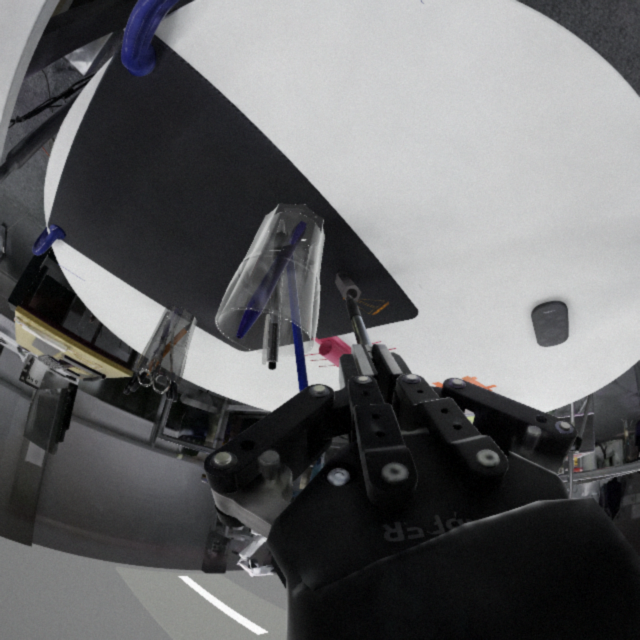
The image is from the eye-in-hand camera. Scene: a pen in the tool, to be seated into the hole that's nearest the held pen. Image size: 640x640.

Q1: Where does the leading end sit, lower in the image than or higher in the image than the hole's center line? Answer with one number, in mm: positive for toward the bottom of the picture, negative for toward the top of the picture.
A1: -2
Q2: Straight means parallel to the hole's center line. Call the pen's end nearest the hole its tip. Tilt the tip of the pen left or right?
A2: Left
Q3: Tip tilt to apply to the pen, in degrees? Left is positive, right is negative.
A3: +4°
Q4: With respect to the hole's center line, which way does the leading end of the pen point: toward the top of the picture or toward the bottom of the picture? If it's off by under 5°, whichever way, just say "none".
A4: none
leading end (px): (348, 295)
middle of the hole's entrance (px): (351, 293)
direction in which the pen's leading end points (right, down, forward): [0.00, -0.33, 0.95]
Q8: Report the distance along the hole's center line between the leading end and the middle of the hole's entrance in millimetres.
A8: Hard to tell at this size: roughly 7 to 38 mm. A closer look would settle it.
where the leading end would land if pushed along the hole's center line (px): (346, 292)
